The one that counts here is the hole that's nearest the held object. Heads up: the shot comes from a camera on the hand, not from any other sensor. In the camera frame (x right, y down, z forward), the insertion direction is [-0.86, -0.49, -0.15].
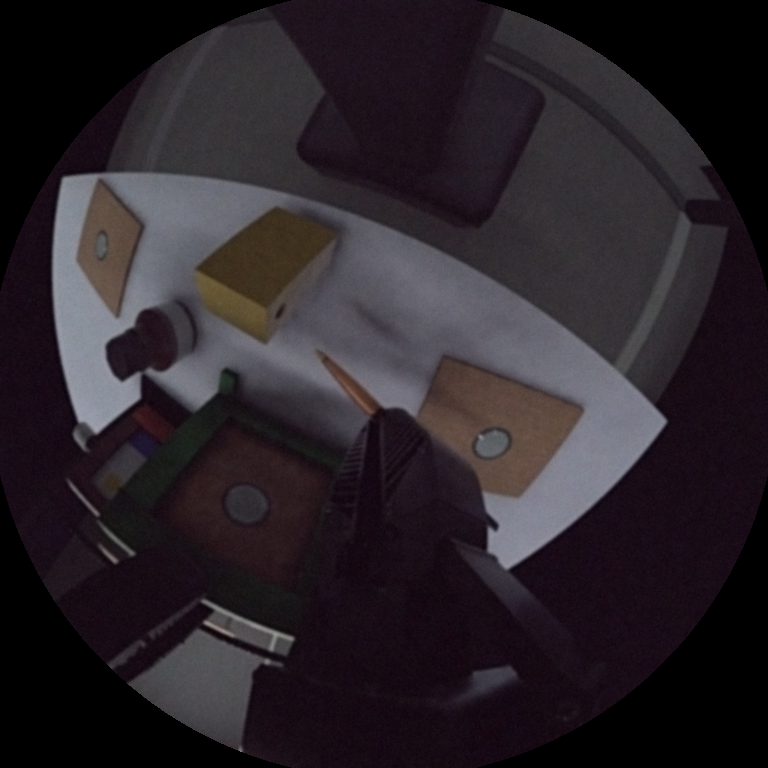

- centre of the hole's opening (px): (280, 311)
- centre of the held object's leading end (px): (315, 349)
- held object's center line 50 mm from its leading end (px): (387, 423)
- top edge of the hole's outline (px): (285, 303)
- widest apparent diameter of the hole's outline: 19 px
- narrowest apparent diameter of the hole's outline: 5 px
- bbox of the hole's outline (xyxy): [275, 302, 285, 319]
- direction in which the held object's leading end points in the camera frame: [-0.69, -0.71, -0.13]
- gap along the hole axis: 22.5 mm
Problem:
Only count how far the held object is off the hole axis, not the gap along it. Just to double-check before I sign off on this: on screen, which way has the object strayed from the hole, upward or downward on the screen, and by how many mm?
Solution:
Downward, 7.6 mm
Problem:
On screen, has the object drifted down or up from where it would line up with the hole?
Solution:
Down
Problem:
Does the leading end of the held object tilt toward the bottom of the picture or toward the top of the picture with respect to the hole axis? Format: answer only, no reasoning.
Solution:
up
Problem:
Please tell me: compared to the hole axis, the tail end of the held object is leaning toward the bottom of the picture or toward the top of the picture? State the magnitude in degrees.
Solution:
down, 16°
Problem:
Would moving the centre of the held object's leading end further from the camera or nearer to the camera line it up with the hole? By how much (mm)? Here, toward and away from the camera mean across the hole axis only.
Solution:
nearer, 6.7 mm
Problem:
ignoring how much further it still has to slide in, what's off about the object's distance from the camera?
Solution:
it's too far
